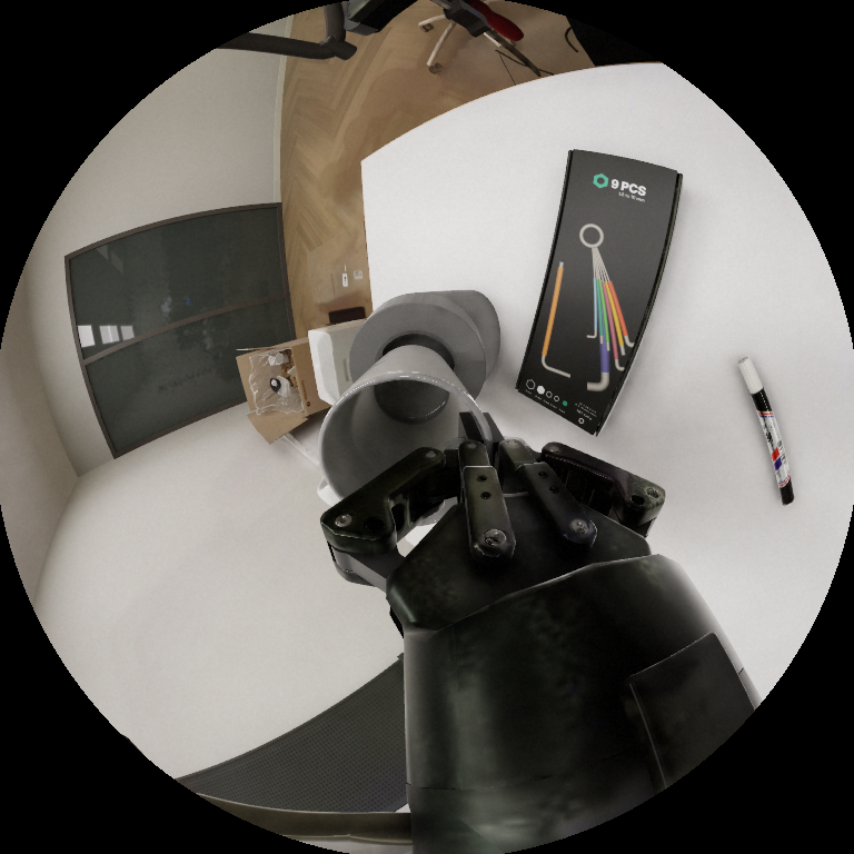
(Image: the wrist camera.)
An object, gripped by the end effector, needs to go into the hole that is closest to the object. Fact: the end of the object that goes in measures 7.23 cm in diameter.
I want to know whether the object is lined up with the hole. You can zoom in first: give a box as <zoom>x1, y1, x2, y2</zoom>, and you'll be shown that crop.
<zoom>260, 220, 580, 540</zoom>
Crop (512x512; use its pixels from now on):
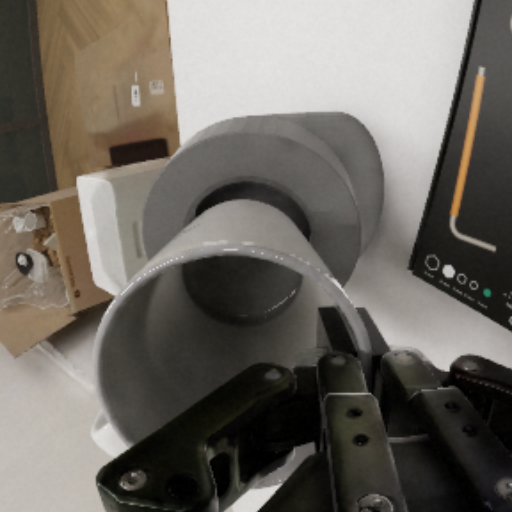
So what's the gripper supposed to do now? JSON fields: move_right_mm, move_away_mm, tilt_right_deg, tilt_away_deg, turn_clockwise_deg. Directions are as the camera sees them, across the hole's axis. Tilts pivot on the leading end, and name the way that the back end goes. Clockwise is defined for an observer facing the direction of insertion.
{"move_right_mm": 0.6, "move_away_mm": -0.2, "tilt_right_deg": -2, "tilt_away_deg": 14, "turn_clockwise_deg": 0}
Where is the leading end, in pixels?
(243, 263)
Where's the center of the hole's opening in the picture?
(249, 240)
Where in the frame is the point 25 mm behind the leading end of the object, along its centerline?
(241, 278)
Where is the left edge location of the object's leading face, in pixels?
(179, 251)
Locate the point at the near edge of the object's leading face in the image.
(256, 200)
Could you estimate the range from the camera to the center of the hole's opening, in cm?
28.2 cm
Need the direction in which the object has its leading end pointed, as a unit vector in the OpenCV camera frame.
[-0.02, -0.41, 0.91]
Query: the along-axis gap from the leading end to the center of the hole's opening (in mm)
28
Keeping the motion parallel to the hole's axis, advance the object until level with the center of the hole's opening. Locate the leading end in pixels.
(248, 240)
